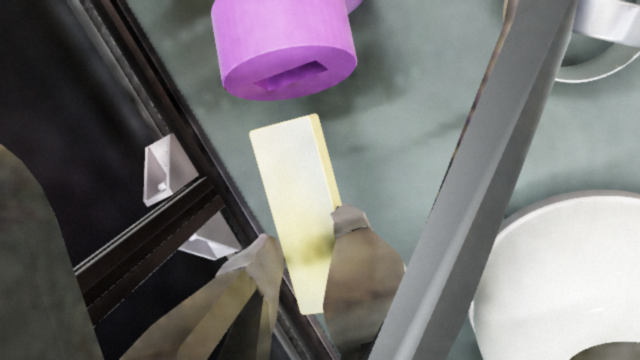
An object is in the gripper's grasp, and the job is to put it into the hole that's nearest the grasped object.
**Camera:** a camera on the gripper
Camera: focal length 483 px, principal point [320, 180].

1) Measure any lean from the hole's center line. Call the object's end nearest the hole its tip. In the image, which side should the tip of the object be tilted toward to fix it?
Right
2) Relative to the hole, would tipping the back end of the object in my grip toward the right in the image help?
No
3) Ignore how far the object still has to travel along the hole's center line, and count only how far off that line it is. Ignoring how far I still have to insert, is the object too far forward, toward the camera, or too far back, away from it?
It's too far back.
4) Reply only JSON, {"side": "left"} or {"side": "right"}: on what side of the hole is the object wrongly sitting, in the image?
{"side": "left"}
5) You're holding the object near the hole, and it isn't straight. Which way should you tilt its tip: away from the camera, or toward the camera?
away
